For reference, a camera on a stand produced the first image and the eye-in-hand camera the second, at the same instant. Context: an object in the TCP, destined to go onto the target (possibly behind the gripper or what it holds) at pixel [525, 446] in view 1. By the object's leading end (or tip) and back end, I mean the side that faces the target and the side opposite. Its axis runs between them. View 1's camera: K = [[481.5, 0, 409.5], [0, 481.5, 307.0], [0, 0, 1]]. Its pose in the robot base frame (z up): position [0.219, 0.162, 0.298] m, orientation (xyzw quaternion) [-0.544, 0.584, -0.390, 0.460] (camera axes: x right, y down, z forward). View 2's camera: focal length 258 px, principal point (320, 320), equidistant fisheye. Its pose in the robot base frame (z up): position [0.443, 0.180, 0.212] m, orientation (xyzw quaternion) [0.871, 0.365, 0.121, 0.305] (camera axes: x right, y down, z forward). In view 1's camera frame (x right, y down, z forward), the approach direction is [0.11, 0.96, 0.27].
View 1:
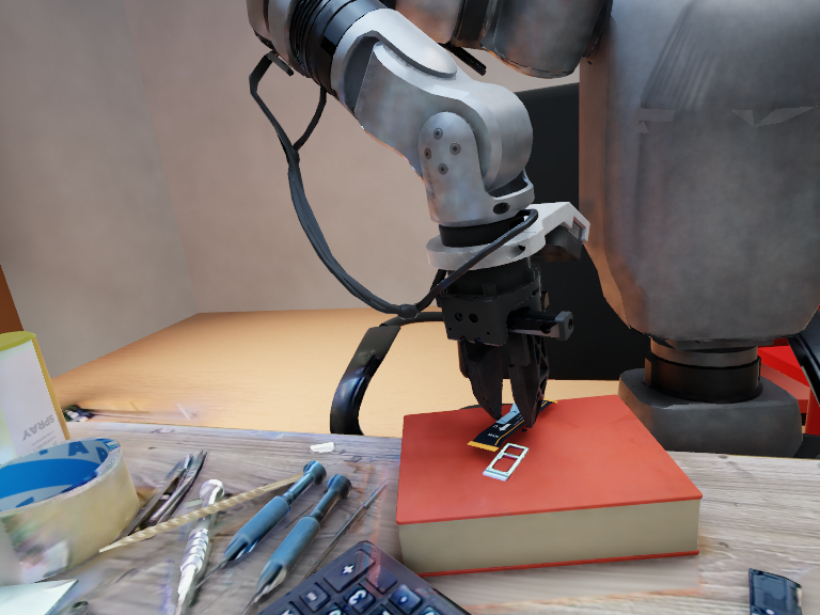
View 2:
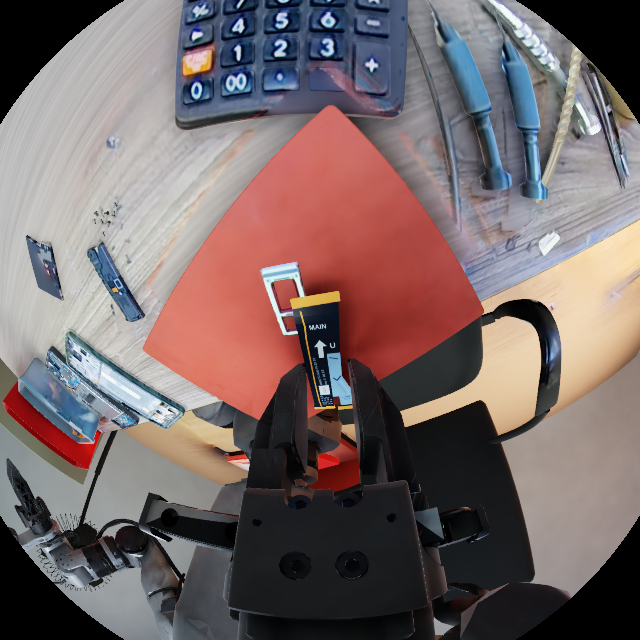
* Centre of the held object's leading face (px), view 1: (517, 420)
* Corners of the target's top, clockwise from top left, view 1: (401, 414), (617, 393), (708, 495), (394, 522)
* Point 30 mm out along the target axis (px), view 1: (522, 404)
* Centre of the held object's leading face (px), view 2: (324, 368)
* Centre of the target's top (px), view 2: (292, 336)
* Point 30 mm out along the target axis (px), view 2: (286, 386)
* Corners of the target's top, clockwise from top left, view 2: (330, 100), (488, 312), (281, 431), (140, 350)
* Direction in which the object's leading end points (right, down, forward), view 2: [0.00, -0.69, 0.73]
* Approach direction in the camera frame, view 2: [0.01, -0.62, 0.79]
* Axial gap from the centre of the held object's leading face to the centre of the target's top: 7 mm
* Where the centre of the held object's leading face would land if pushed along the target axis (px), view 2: (324, 358)
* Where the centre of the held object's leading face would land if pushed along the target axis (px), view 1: (517, 429)
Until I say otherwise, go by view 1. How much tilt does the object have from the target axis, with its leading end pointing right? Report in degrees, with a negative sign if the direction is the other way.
-2
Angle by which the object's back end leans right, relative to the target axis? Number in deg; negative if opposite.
2
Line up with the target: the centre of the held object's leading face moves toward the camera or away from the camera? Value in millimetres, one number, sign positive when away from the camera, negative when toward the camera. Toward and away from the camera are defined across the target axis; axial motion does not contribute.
-21
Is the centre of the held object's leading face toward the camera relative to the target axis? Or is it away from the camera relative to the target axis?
Away
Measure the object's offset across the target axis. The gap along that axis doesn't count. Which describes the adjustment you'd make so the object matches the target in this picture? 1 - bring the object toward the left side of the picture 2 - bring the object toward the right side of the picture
2
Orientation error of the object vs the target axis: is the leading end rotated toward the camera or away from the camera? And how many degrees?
Toward, 5 degrees
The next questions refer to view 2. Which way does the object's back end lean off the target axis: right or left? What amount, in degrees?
Right, 1 degree
